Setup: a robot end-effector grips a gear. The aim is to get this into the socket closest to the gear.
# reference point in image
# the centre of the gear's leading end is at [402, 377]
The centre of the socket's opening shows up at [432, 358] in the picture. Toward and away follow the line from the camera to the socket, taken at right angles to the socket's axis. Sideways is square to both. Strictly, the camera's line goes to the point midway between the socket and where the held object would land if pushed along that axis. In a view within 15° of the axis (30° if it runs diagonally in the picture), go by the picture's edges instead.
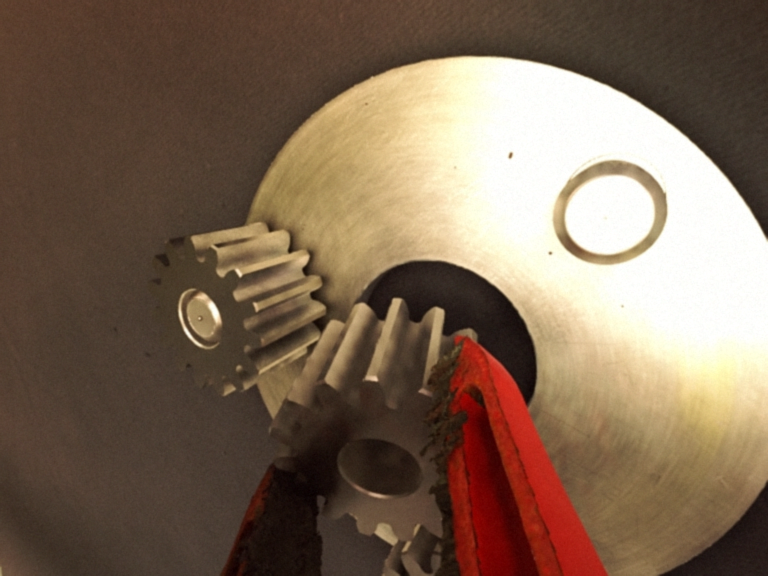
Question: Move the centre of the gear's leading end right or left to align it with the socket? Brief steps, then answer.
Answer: Leading end at [402, 377], socket at [432, 358]
Gap along the axis ≈ 13.2 mm
Pushed straight in, it lands at [424, 354]
Its miss has a component of 8.0 px left
Scale that way ≈ 3.98 px/mm
Offset = 8.0 / 3.98 = 2.0 mm
Final answer: Right
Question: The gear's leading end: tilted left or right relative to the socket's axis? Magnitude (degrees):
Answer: 20° left
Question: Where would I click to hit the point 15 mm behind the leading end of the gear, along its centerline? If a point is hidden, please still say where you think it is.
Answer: [389, 426]
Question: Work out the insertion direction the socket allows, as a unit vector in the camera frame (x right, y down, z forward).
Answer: [0.48, -0.26, 0.84]
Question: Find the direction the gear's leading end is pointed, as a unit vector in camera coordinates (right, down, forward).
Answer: [0.20, -0.48, 0.86]
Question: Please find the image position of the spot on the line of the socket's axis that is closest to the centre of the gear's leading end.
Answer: [410, 381]
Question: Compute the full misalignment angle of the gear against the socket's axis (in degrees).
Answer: 20
